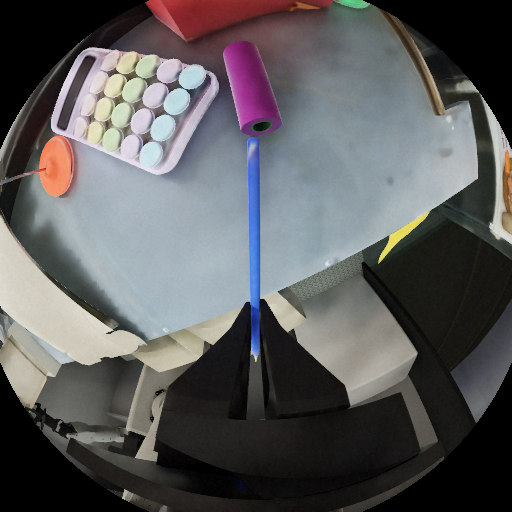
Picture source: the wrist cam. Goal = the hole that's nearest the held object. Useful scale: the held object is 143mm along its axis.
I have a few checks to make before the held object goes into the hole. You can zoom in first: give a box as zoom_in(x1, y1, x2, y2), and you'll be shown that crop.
zoom_in(210, 110, 310, 210)
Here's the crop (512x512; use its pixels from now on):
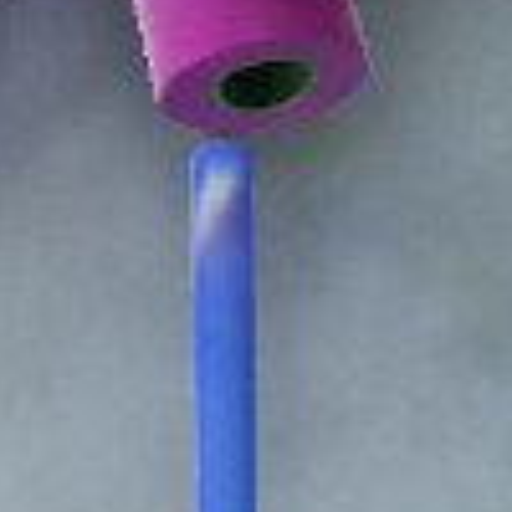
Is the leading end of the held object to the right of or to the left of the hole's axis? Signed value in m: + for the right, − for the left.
-0.0051
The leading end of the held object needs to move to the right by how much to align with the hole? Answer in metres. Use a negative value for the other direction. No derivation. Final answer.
0.0051
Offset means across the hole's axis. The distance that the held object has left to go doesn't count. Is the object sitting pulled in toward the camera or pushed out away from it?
Pulled in toward the camera, 4.1 mm.
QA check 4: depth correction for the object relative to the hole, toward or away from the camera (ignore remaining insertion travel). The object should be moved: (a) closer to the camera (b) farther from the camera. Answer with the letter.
b
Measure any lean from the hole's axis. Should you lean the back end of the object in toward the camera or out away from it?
toward
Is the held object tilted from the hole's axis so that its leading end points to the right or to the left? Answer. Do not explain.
Right
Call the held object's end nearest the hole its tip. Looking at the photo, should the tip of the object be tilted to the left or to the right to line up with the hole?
To the left.
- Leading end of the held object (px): (222, 140)
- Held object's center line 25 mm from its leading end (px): (225, 400)
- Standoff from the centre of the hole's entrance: 0.0067 m
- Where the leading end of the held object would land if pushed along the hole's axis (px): (208, 80)
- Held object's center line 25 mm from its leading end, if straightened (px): (279, 392)
